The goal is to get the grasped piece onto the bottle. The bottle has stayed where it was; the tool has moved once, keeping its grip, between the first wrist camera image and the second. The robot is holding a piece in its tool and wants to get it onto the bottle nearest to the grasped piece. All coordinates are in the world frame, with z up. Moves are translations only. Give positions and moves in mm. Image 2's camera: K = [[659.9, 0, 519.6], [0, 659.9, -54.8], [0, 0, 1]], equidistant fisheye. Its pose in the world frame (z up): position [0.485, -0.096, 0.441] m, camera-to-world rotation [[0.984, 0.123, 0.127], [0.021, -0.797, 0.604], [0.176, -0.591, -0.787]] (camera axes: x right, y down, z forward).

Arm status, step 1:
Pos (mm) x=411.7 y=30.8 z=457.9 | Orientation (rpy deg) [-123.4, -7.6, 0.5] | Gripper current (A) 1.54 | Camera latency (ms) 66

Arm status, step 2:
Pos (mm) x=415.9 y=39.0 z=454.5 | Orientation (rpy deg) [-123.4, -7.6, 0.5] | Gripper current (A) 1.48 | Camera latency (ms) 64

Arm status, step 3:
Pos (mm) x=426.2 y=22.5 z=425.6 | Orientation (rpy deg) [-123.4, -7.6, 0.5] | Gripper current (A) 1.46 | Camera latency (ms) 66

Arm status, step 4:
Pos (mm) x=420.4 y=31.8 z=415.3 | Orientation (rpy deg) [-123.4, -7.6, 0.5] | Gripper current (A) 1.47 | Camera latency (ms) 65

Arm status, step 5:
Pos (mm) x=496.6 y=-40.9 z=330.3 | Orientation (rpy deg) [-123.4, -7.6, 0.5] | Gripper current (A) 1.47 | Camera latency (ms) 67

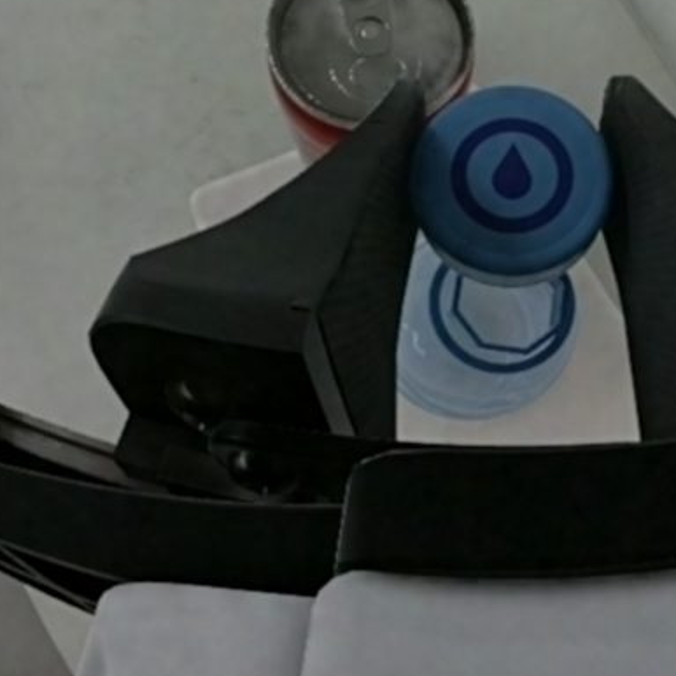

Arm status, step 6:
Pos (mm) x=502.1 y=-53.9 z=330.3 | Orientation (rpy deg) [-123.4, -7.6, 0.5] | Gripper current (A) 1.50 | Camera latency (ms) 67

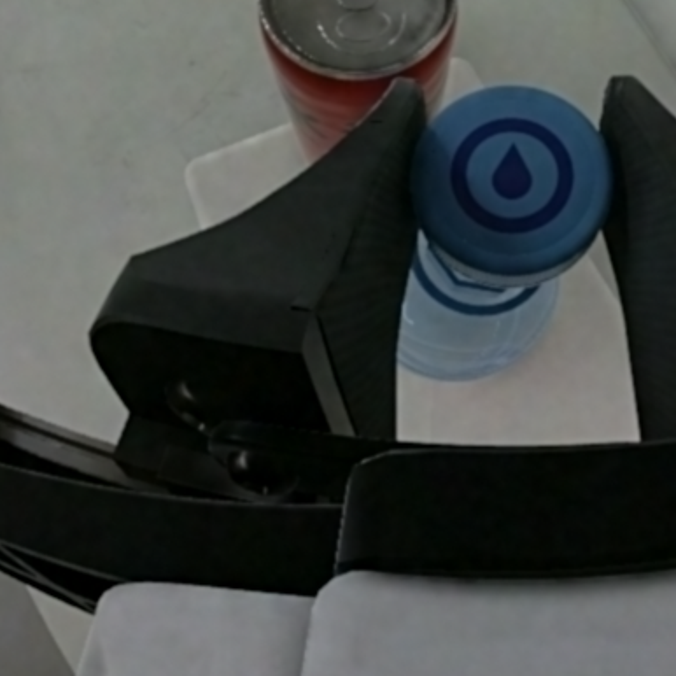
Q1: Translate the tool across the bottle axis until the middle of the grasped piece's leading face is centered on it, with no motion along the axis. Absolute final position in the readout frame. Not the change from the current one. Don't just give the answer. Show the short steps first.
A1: Now at x=502.1 y=-53.9 z=330.3
Move by x=0.3 y=-0.3 z=0.0
x: 502.1 + 0.3 = 502.4
y: -53.9 - 0.3 = -54.2
z: 330.3 + 0.0 = 330.3
=> x=502.4 y=-54.2 z=330.3
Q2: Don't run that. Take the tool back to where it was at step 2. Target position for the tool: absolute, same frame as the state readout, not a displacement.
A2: x=415.9 y=39.0 z=454.5
